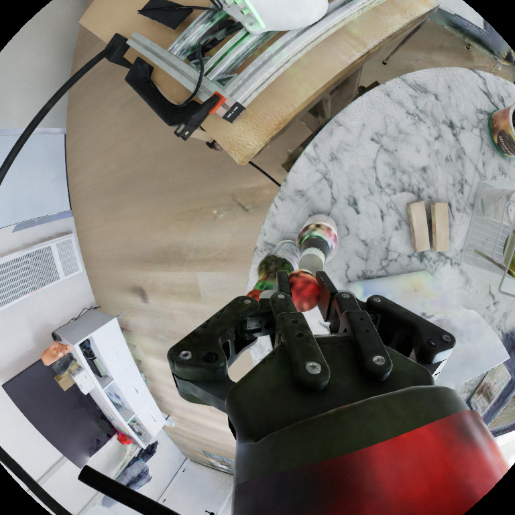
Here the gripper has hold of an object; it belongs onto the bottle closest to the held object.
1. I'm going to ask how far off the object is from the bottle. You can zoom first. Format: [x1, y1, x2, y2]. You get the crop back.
[270, 220, 370, 320]
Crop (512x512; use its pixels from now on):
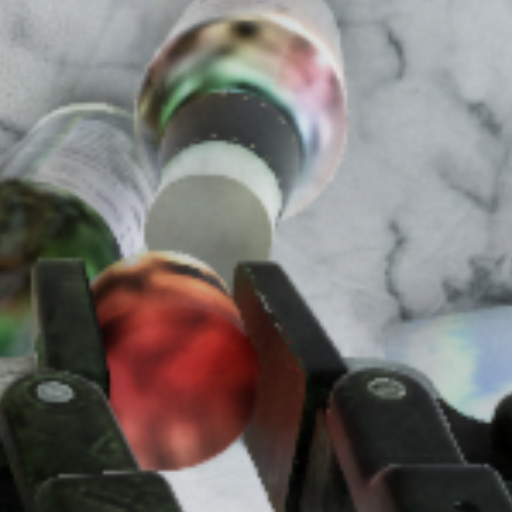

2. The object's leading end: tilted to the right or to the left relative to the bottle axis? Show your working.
Leading end at (153, 329)
10 mm back along its center line: (163, 359)
If it were straight, that would be at (142, 358)
The difference has a component of 20.4 px to the right
At about 7.13 px/mm, that's 20.4 / 7.13 = 2.9 mm
Its back end leans asin(2.9 / 10) = 17° that way, so its leading end points to the left
=> left

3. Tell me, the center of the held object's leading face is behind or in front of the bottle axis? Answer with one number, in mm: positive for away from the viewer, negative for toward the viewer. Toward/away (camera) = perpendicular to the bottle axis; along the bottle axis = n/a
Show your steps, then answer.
Leading end at (153, 329), bottle at (208, 236)
Gap along the axis ≈ 21.9 mm
Pushed straight on, it lands at (172, 275)
Its miss has a component of 48.6 px away from the viewer
Scale that way ≈ 5.73 px/mm
Offset = 48.6 / 5.73 = 8.5 mm
=> 8.5

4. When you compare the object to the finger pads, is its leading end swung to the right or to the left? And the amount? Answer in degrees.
1° right

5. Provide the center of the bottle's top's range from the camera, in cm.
18.9 cm
